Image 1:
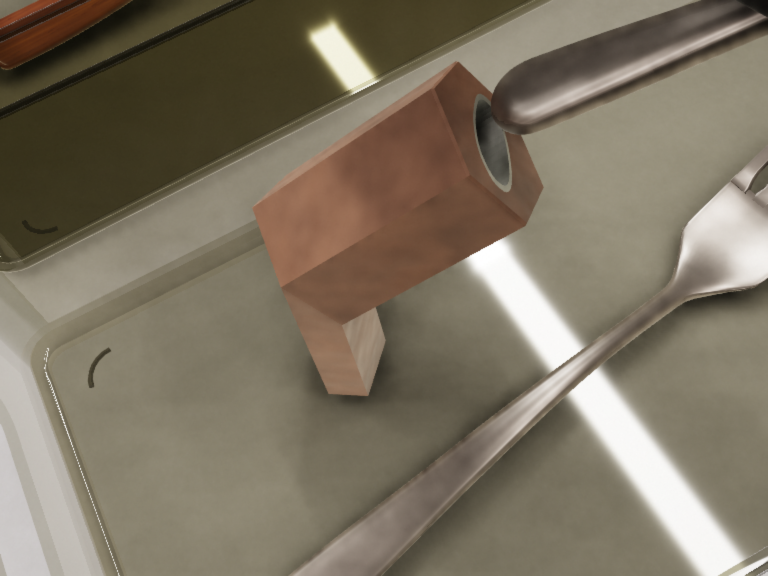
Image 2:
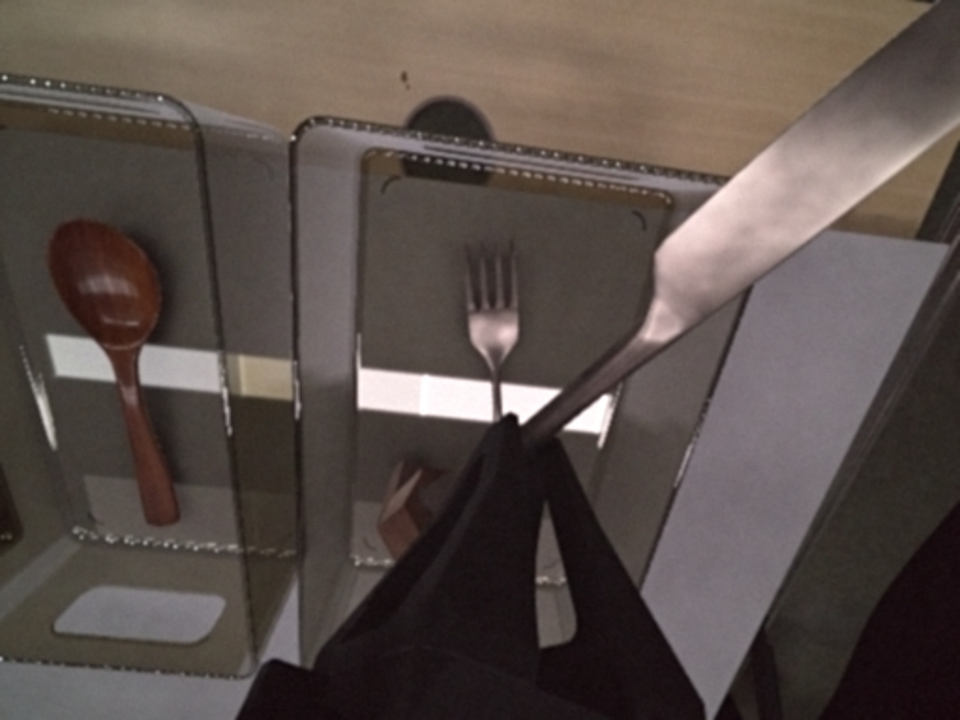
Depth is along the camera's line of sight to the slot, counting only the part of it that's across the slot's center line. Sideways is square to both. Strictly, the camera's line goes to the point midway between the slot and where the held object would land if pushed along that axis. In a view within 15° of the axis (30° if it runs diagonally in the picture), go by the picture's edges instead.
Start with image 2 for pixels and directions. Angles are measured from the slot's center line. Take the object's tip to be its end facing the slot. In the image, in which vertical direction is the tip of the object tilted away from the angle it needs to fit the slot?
Down
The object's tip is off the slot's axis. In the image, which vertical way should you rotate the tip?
Up
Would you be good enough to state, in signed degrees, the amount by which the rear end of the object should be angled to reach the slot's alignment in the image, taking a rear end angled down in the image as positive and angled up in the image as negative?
+9°
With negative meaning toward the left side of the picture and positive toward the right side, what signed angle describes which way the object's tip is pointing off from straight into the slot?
-7°
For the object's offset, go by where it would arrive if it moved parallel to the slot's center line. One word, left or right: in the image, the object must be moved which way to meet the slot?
right
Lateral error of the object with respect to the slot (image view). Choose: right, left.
Left
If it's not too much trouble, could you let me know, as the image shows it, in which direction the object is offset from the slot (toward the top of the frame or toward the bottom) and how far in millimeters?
Toward the bottom of the frame, 2 mm
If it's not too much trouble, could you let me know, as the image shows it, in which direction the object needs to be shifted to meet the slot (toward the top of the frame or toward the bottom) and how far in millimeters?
Toward the top of the frame, 2 mm
